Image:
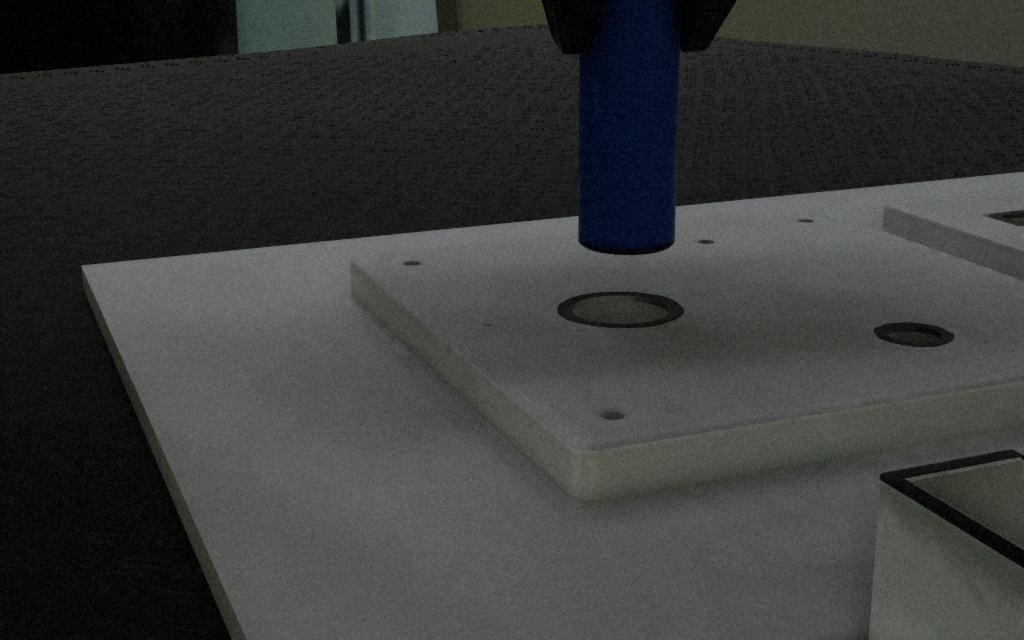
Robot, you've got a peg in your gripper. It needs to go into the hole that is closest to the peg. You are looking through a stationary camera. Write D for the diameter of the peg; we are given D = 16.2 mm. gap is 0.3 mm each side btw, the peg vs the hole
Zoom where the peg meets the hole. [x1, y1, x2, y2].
[460, 0, 940, 480]
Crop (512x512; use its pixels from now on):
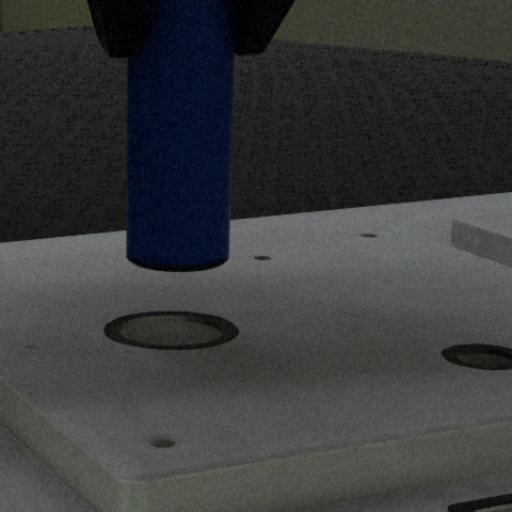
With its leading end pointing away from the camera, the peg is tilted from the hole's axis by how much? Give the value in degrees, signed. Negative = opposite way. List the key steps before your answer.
Leading end at (177, 259)
30 mm back along its center line: (180, 68)
If it were straight, that would be at (180, 68)
The difference has a component of 0.4 px nearer to the camera
At about 0.81 px/mm, that's 0.4 / 0.81 = 0.5 mm
Its rear end leans asin(0.5 / 30) = 1° that way, so its leading end points further from the camera
Answer: +1
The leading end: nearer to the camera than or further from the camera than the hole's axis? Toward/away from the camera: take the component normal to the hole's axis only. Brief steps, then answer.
Leading end at (177, 259), hole at (170, 329)
Gap along the axis ≈ 12.6 mm
Pushed straight in, it lands at (176, 335)
Its miss has a component of 5.3 px nearer to the camera
Scale that way ≈ 1.78 px/mm
Offset = 5.3 / 1.78 = 3.0 mm
Answer: Nearer
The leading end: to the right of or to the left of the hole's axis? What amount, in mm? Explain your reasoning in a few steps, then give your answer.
Leading end at (177, 259), hole at (170, 329)
Gap along the axis ≈ 12.6 mm
Pushed straight in, it lands at (176, 335)
Its miss has a component of 5.5 px to the right
Scale that way ≈ 6.2 px/mm
Offset = 5.5 / 6.2 = 0.9 mm
Answer: Right, 0.9 mm
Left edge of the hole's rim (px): (117, 329)
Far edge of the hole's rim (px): (171, 315)
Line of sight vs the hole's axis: 73 degrees
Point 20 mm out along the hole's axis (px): (172, 209)
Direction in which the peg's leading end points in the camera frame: [0.01, 0.95, 0.31]
